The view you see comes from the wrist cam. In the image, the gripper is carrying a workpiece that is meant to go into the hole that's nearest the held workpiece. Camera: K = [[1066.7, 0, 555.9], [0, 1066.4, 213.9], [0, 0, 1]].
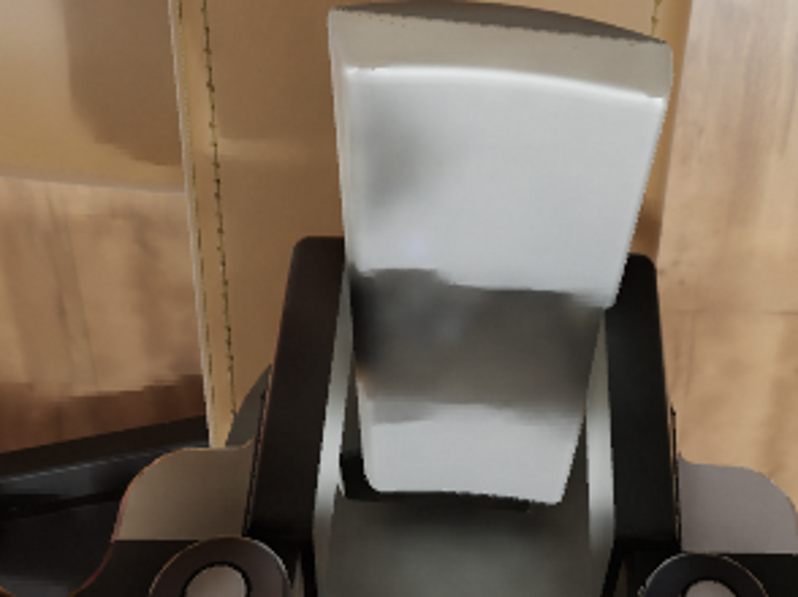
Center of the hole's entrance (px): [438, 471]

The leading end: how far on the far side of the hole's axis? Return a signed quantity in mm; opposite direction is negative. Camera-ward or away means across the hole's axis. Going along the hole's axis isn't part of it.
-4

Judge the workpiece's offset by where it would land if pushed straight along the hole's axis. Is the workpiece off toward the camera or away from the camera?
toward the camera
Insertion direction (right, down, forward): [-0.10, 0.56, 0.82]
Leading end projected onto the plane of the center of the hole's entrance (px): [463, 495]
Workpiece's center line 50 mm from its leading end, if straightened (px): [477, 318]
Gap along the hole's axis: 9 mm

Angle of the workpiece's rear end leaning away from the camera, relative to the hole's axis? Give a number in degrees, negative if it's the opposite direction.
4

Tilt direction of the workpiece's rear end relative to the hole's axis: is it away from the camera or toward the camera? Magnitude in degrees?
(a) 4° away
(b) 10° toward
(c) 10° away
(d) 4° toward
a
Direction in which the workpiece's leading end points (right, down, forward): [-0.10, 0.62, 0.78]
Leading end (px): [465, 475]
